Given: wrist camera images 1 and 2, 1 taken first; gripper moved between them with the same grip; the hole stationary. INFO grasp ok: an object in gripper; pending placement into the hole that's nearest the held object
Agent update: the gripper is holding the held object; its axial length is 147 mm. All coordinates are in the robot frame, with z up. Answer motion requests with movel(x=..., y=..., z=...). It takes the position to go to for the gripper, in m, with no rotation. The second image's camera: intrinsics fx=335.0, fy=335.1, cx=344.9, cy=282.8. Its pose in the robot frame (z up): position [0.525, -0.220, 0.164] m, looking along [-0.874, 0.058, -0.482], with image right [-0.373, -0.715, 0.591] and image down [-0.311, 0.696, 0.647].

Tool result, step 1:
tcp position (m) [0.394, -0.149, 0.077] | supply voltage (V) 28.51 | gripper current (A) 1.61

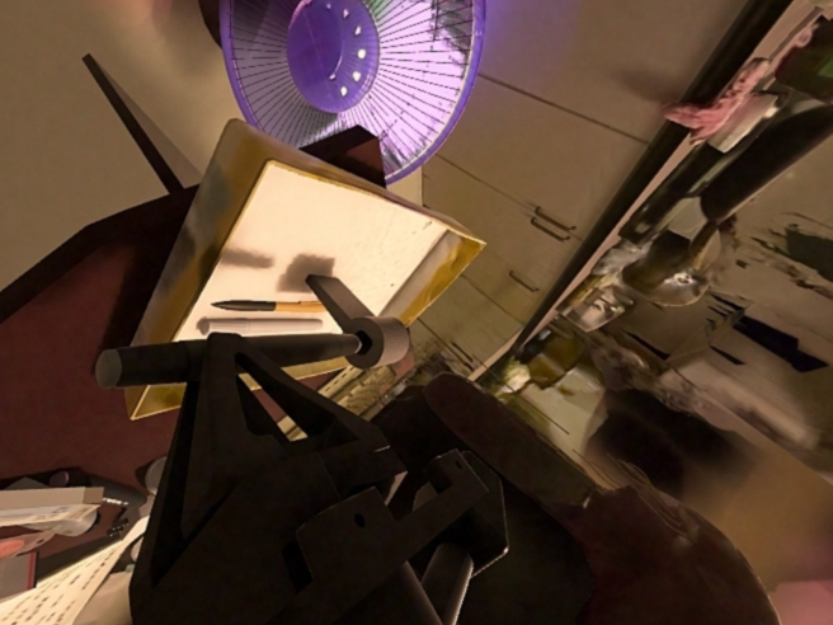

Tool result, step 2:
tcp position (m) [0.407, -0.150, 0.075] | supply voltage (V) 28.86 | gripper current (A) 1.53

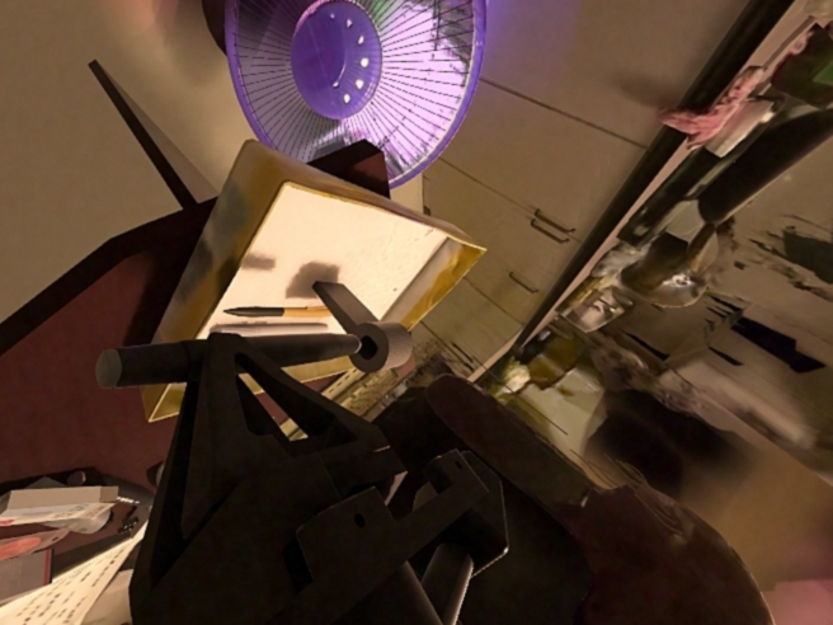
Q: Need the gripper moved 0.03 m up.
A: movel(x=0.407, y=-0.150, z=0.105)
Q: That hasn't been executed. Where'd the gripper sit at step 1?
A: [0.394, -0.149, 0.077]
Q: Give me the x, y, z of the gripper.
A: [0.407, -0.150, 0.075]
